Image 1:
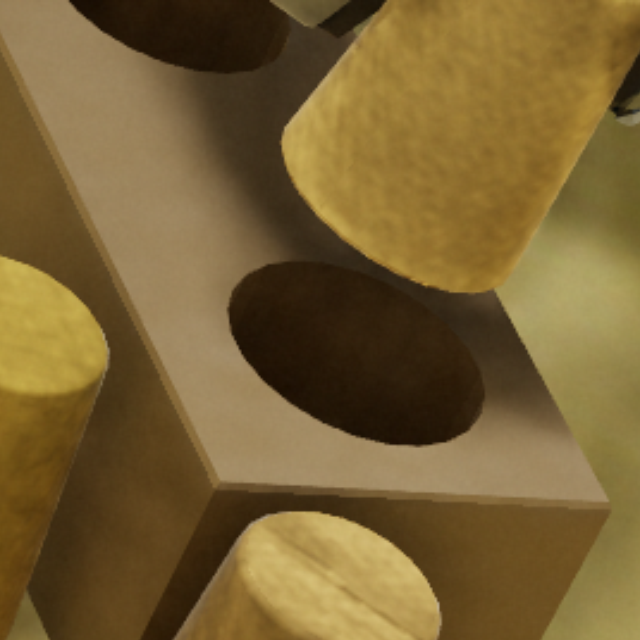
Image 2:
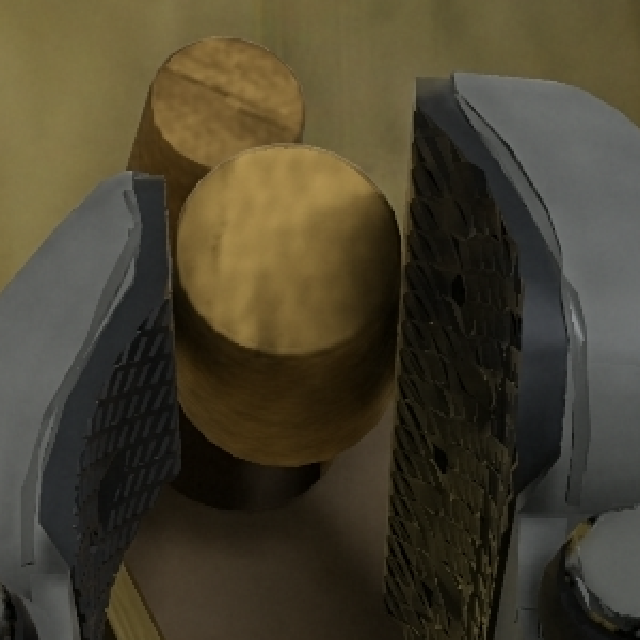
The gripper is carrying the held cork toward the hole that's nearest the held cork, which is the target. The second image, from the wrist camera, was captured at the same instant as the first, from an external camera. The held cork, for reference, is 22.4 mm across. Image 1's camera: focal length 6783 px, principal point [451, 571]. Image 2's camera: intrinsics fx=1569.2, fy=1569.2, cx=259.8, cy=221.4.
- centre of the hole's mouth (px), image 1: [356, 352]
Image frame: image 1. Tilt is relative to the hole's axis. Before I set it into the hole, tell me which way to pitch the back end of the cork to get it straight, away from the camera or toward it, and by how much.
Toward the camera by 7°
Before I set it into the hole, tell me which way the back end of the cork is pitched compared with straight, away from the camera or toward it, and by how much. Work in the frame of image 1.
Away from the camera by 7°
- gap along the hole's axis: 14.8 mm
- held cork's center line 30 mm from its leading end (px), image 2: [287, 247]
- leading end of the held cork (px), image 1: [393, 207]
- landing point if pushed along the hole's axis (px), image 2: [264, 403]
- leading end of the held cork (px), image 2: [284, 351]
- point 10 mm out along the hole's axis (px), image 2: [250, 366]
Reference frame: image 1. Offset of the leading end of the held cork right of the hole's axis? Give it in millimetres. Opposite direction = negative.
-2.7
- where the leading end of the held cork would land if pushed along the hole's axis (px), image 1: [327, 339]
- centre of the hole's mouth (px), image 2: [238, 400]
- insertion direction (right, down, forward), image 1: [-0.38, 0.72, 0.57]
